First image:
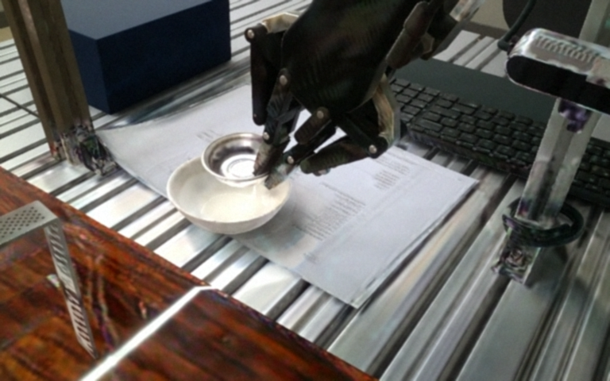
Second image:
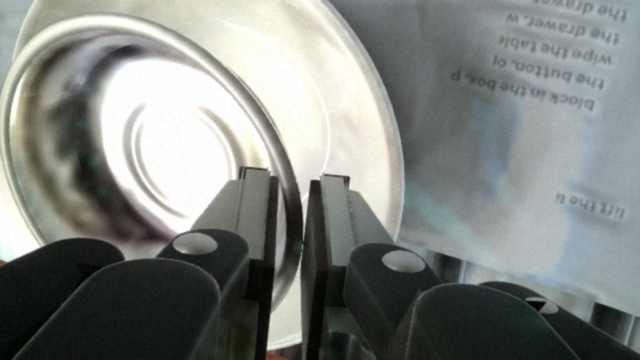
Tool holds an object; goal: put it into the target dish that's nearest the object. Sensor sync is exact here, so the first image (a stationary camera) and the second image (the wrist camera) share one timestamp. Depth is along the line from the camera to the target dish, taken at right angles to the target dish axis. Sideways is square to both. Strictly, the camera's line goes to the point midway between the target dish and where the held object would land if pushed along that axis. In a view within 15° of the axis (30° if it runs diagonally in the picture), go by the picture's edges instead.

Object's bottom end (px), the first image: [244, 169]
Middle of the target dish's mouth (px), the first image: [229, 184]
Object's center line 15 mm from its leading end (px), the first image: [242, 154]
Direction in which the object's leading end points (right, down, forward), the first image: [0.00, 0.76, 0.65]
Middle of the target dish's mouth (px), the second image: [184, 160]
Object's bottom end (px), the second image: [184, 159]
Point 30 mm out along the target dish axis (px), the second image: [95, 211]
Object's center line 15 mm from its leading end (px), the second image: [138, 191]
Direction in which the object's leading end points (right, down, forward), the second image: [0.40, -0.41, 0.82]
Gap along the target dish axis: 14 mm
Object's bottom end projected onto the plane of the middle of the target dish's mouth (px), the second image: [222, 137]
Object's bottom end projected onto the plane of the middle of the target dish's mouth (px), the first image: [244, 184]

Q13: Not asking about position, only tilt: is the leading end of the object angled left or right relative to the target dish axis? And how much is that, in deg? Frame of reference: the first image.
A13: Right, 3 degrees

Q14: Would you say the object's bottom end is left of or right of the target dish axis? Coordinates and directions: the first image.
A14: Right

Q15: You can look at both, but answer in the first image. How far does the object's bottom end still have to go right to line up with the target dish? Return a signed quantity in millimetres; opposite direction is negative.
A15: -12

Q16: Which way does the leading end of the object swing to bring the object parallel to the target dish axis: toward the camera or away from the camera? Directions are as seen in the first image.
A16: Toward

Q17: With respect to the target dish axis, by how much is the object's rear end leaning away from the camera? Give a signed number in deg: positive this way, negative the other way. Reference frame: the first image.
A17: -4
